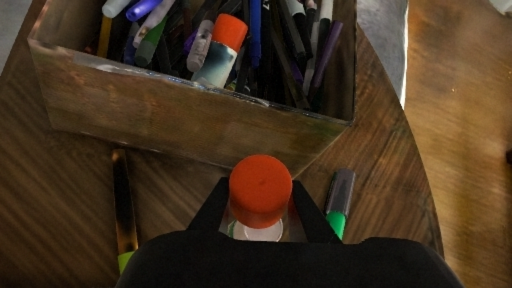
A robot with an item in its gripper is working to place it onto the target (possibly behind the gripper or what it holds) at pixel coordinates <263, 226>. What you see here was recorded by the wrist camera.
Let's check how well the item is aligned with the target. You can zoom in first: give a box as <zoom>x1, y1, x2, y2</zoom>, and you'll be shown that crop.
<zoom>180, 138, 330, 288</zoom>
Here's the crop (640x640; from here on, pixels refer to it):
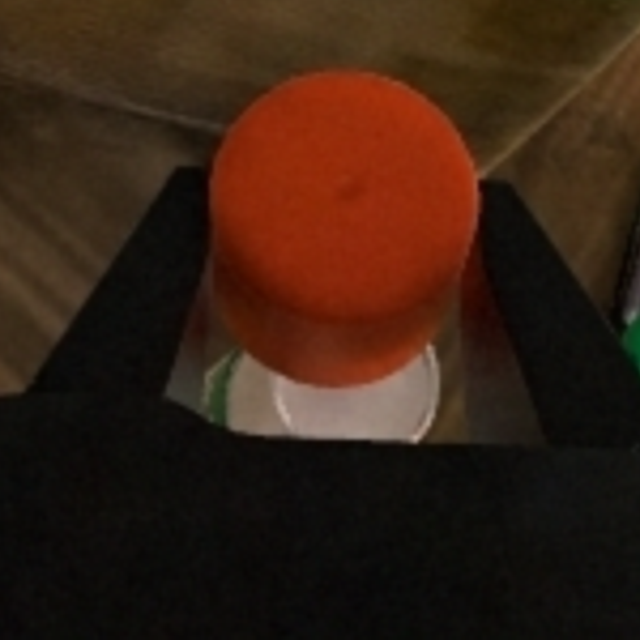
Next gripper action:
Tilt the item's tail end 15° right and 2° down in the image, pivoting on its leading end. Shift the item 15 mm right and 2 mm down in the image. Then push it straight on.
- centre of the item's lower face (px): (333, 268)
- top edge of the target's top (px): (355, 287)
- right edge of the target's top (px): (440, 381)
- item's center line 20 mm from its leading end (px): (343, 200)
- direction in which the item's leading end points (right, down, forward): [-0.05, 0.46, 0.89]
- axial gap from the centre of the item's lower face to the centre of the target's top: 37 mm
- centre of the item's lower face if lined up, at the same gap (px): (465, 301)
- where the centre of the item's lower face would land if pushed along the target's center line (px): (242, 348)
